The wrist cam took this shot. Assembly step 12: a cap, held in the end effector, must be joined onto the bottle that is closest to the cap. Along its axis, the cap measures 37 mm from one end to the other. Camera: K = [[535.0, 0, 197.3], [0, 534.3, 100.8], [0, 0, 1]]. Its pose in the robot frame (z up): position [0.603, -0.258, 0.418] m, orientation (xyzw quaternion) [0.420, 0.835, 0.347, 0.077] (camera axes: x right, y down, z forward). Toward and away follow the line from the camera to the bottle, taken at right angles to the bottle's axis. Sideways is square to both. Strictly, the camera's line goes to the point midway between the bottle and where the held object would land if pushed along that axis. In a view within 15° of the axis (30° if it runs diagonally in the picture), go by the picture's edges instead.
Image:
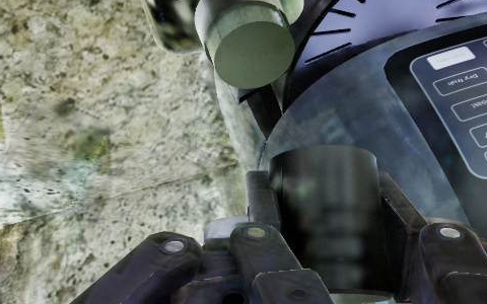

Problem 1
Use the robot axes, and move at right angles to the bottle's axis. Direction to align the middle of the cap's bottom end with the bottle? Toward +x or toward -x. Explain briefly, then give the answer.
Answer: Move to the right ≈ -5.4 mm, along [-0.89, 0.45, 0.00]
Move away from the viewer ≈ -14.5 mm, along [0.45, 0.89, 0.00]
x: -5.4 × -0.89 + -14.5 × 0.45 = -1.7 mm
So: -x

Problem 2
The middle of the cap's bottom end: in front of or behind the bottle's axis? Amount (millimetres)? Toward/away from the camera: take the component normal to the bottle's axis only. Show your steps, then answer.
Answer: Leading end at (320, 163), bottle at (254, 56)
Gap along the axis ≈ 39.9 mm
Pushed straight on, it lands at (282, 79)
Its miss has a component of 32.2 px away from the viewer
Scale that way ≈ 2.23 px/mm
Offset = 32.2 / 2.23 = 14.4 mm
So: Behind, 14.4 mm

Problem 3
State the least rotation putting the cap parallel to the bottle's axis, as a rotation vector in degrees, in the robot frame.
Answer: [8, -25, 0]

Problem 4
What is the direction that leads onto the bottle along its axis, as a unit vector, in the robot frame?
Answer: [0.00, 0.00, -1.00]

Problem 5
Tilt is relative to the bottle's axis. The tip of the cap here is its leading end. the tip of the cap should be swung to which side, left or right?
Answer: left

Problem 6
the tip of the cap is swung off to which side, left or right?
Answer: right

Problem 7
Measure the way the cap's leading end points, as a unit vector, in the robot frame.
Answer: [-0.41, -0.13, -0.90]

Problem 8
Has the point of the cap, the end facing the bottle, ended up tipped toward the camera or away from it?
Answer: Toward the camera
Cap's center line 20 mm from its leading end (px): (326, 232)
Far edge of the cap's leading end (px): (331, 178)
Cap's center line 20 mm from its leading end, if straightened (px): (346, 219)
